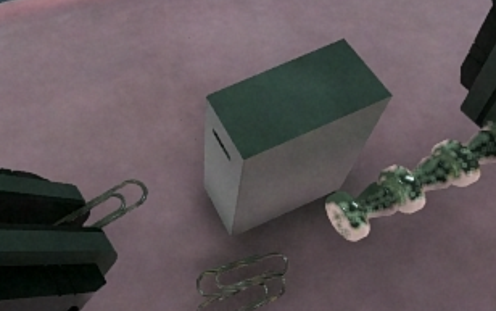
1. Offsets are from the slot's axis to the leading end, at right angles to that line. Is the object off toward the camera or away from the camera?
toward the camera
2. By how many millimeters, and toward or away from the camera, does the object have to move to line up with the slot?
6 mm away from the camera.
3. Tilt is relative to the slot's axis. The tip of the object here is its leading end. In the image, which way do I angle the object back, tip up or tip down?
Tip down
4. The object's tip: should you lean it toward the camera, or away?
toward
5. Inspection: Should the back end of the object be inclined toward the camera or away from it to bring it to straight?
The back end should be inclined 7° away from the camera.
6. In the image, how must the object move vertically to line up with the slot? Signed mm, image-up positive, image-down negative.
+2 mm
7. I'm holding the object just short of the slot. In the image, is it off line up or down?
down
